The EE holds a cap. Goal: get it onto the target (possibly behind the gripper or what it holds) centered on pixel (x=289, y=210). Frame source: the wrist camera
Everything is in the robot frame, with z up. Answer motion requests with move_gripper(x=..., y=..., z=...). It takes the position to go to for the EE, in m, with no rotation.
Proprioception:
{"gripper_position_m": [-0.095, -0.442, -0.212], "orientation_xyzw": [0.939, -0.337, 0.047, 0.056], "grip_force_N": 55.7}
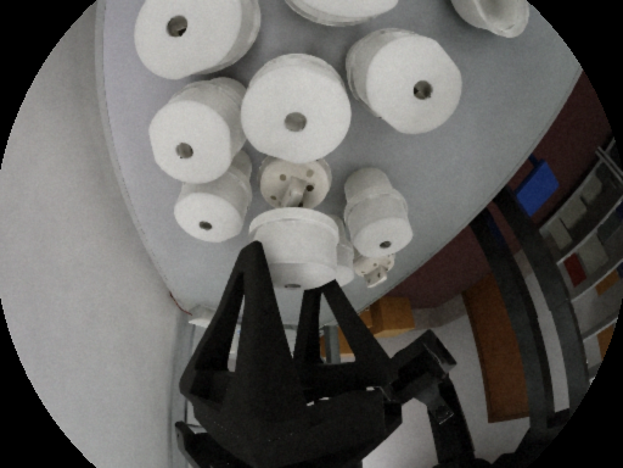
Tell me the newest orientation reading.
[0.939, -0.337, 0.047, 0.056]

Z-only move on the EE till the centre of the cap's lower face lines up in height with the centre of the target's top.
move_gripper(x=-0.095, y=-0.442, z=-0.220)

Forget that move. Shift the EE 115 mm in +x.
move_gripper(x=0.020, y=-0.442, z=-0.212)
